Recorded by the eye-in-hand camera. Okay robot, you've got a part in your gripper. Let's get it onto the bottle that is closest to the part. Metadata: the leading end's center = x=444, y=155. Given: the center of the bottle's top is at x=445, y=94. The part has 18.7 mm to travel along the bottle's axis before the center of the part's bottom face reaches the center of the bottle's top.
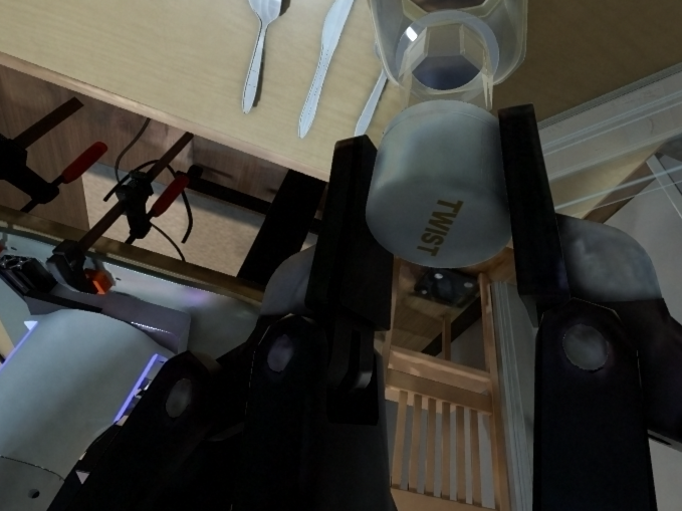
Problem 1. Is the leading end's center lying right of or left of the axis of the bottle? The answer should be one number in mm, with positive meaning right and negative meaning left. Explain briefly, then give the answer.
Leading end at x=444, y=155, bottle at x=445, y=94
Gap along the axis ≈ 18.7 mm
Pushed straight on, it lands at x=445, y=112
Its miss has a component of 0.5 px right
Scale that way ≈ 3.68 px/mm
Offset = 0.5 / 3.68 = 0.1 mm
So: 0.1

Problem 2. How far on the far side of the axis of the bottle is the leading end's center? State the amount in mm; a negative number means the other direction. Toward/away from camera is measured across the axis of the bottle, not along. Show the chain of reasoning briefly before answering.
Leading end at x=444, y=155, bottle at x=445, y=94
Gap along the axis ≈ 18.7 mm
Pushed straight on, it lands at x=445, y=112
Its miss has a component of 18.1 px farther from the camera
Scale that way ≈ 3.15 px/mm
Offset = 18.1 / 3.15 = 5.7 mm
So: 5.7

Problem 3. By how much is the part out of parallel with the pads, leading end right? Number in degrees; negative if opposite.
1

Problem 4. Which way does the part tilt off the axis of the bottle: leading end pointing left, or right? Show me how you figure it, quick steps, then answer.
Leading end at x=444, y=155
20 mm back along its center line: x=437, y=222
If it were straight, that would be at x=443, y=219
The difference has a component of 5.7 px left
At about 5.08 px/mm, that's 5.7 / 5.08 = 1.1 mm
Its tail end leans asin(1.1 / 20) = 3° that way, so its leading end points right
So: right

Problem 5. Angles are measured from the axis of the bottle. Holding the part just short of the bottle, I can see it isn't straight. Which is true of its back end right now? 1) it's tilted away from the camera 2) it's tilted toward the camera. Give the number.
1

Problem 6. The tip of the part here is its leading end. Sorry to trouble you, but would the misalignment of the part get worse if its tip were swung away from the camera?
No

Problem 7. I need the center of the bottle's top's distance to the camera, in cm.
10.3 cm
